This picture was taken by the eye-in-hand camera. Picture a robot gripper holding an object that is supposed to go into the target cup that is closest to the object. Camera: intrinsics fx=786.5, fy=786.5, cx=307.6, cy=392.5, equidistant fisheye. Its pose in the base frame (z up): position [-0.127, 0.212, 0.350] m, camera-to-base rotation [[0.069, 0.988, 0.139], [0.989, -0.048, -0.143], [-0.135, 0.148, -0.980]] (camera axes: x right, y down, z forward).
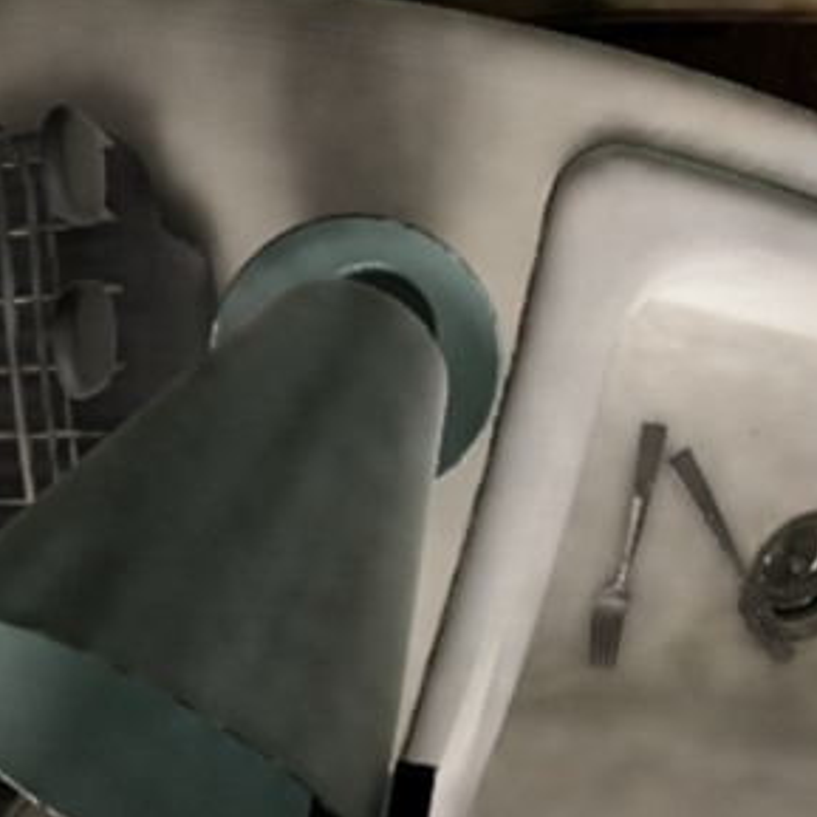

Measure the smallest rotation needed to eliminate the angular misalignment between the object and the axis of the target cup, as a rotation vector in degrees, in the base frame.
[-15, -26, 0]
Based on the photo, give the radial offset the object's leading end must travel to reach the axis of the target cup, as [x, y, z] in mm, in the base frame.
[1.1, 0.7, 0.0]
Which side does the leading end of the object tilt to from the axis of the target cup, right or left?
right
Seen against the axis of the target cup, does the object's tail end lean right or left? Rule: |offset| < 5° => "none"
left
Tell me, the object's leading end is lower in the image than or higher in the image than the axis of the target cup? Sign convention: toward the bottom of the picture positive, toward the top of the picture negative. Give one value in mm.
-1.0
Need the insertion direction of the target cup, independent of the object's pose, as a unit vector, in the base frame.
[0.00, 0.00, -1.00]
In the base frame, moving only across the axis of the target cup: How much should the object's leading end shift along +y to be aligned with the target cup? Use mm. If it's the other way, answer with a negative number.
0.7
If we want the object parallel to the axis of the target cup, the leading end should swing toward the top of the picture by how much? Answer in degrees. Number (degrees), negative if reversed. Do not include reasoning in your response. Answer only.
-26.4
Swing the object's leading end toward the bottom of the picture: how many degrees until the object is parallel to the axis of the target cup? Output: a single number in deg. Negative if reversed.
26.4
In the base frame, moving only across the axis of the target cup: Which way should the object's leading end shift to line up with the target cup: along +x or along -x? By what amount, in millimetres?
1.1 mm +x
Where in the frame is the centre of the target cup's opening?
(354, 363)
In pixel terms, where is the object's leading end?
(345, 367)
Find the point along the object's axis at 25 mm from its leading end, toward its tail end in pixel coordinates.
(315, 421)
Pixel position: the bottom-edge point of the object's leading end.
(359, 448)
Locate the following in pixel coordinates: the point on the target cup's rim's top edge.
(354, 217)
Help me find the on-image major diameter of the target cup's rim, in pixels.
286
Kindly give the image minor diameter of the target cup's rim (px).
280
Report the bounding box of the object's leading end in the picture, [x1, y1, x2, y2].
[252, 276, 446, 447]
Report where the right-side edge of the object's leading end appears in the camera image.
(446, 382)
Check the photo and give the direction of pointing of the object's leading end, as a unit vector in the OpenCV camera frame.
[0.34, -0.56, 0.75]
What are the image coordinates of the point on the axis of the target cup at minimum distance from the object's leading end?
(348, 371)
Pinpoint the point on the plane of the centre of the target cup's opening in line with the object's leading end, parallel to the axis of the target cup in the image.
(351, 359)
